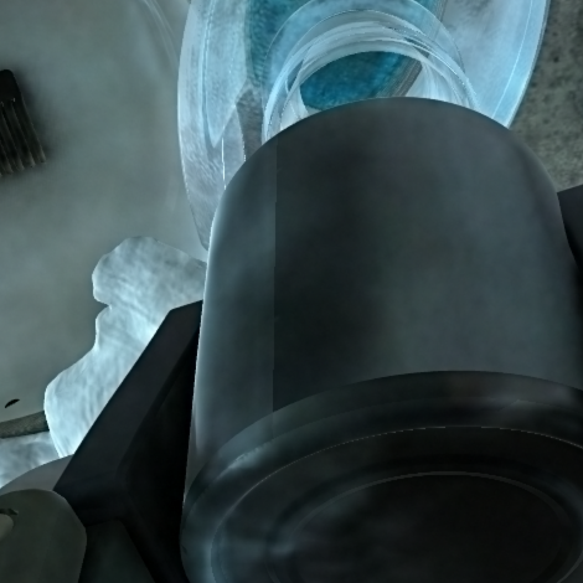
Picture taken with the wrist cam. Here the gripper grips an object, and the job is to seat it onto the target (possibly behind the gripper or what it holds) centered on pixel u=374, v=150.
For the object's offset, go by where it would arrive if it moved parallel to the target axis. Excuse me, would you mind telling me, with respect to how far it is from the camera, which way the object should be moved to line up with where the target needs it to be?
Nearer the camera
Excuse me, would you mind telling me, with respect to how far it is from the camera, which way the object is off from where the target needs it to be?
Too far from the camera
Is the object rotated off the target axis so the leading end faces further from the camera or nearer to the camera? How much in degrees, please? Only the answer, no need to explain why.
nearer, 13.7°
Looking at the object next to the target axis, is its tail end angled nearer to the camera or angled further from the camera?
further
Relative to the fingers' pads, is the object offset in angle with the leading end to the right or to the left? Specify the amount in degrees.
left, 0.7°
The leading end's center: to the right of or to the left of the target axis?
left
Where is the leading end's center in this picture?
(386, 253)
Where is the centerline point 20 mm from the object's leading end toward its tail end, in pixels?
(402, 370)
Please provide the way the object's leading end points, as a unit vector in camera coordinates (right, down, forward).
[-0.05, -0.65, 0.76]
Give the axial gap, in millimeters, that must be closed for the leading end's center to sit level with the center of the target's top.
32.7 mm
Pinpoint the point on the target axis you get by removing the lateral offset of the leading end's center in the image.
(388, 227)
